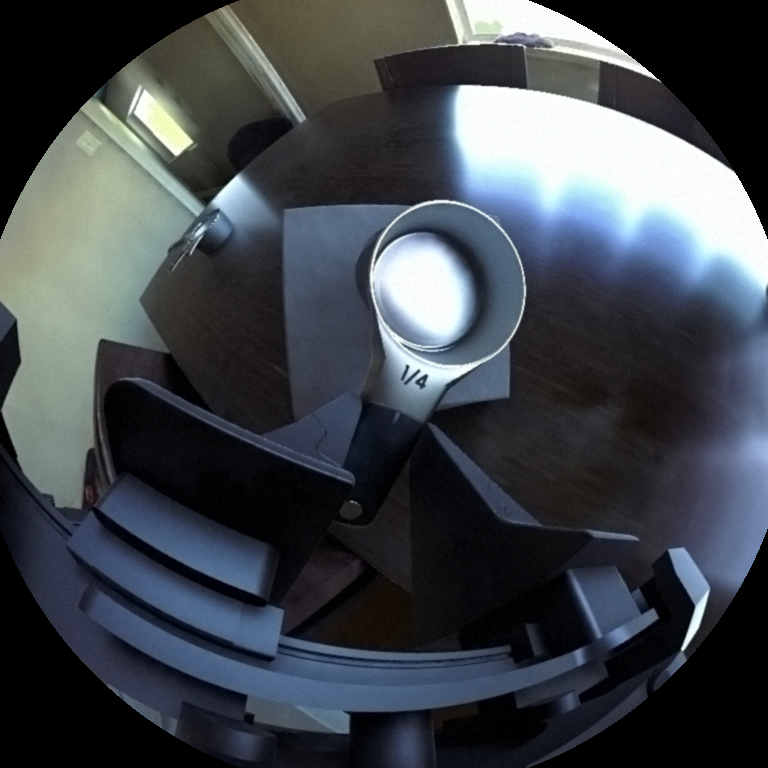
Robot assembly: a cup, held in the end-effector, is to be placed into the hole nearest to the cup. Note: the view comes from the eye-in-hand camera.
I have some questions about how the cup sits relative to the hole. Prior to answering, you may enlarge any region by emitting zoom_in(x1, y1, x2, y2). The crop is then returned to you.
zoom_in(290, 210, 580, 500)
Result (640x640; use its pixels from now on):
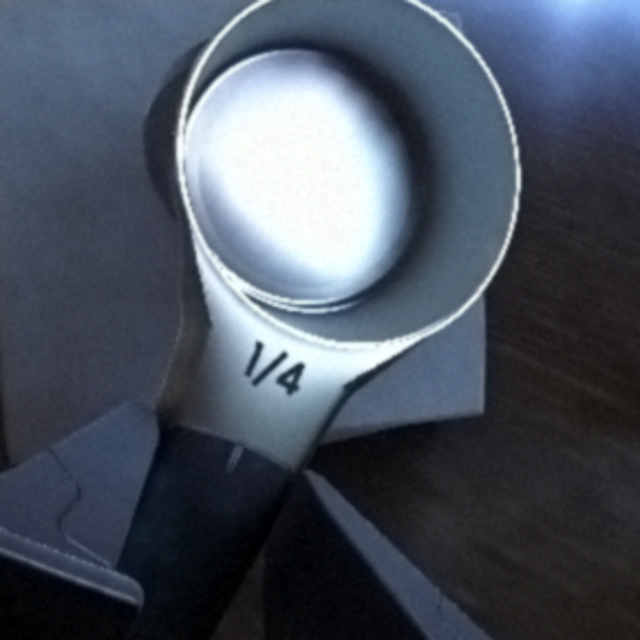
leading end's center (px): (310, 174)
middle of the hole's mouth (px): (267, 141)
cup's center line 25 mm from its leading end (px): (368, 160)
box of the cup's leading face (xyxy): [168, 40, 431, 315]
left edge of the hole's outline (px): (143, 137)
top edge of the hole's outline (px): (265, 30)
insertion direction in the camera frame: [-0.17, -0.16, 0.97]
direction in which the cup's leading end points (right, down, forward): [-0.20, -0.22, 0.95]
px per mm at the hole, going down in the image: 4.1
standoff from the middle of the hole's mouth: 27.8 mm
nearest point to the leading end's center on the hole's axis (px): (305, 111)
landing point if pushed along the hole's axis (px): (271, 194)
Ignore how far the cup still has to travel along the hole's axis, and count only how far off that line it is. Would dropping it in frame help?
No
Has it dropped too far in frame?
Yes
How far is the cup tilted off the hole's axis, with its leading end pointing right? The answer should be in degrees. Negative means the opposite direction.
-2
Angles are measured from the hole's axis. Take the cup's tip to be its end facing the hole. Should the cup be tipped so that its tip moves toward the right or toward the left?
Its tip should move toward the right.
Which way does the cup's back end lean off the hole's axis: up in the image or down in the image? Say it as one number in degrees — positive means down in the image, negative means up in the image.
4
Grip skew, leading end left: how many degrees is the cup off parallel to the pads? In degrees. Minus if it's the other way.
5
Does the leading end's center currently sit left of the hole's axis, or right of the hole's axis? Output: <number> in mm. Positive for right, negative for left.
0.8
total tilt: 4 degrees
